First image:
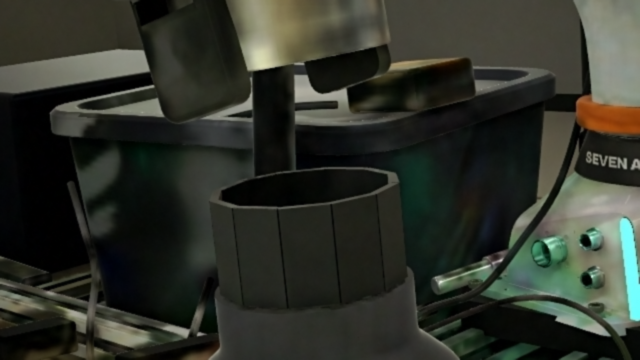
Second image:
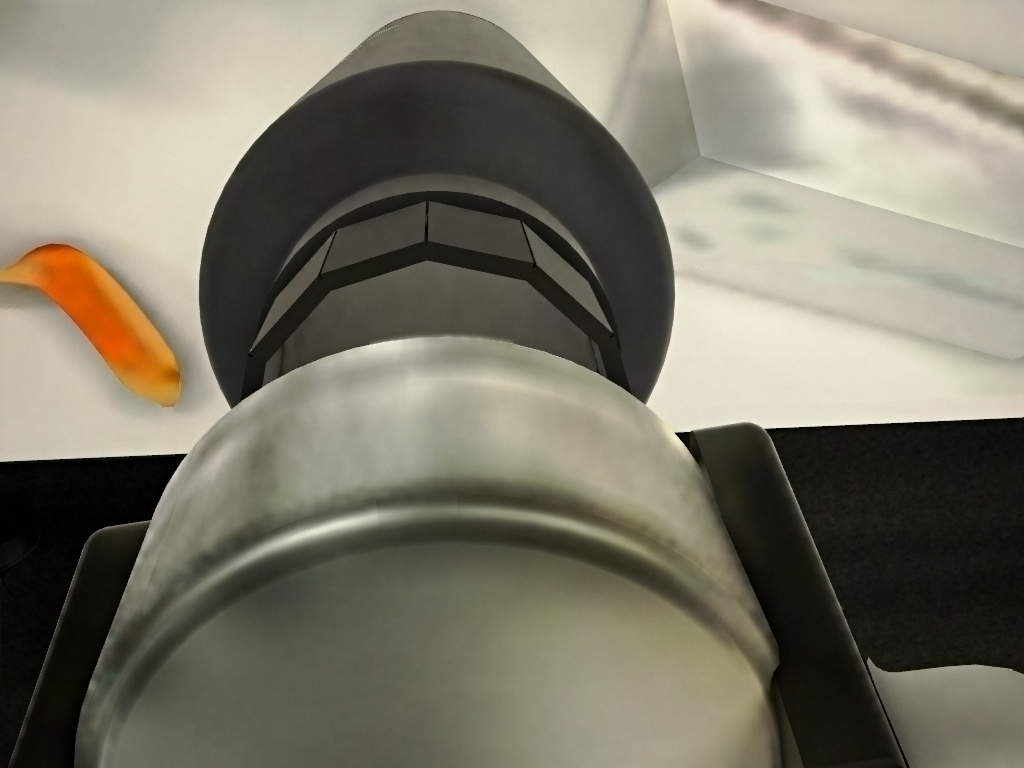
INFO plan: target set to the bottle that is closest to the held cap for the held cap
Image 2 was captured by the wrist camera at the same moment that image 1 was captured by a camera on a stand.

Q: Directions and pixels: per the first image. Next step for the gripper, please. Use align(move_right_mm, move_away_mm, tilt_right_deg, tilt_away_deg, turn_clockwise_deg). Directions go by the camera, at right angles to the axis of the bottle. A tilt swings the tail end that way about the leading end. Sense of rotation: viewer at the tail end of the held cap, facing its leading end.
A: align(2.3, -2.0, 5, -4, 0)
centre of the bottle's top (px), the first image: x=304, y=185
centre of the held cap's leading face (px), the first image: x=282, y=63
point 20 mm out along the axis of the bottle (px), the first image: x=295, y=98
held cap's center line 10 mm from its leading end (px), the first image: x=273, y=19
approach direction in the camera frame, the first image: [0.09, 0.98, 0.18]
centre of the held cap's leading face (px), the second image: x=440, y=601
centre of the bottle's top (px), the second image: x=438, y=443
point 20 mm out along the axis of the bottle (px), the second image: x=436, y=526
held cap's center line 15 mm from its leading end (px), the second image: x=444, y=722
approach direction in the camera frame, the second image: [-0.05, -0.33, 0.94]
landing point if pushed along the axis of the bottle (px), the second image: x=442, y=469
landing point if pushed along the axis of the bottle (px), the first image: x=294, y=185

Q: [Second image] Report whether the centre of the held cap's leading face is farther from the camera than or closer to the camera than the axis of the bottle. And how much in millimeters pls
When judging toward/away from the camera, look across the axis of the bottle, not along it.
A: farther, 3.0 mm
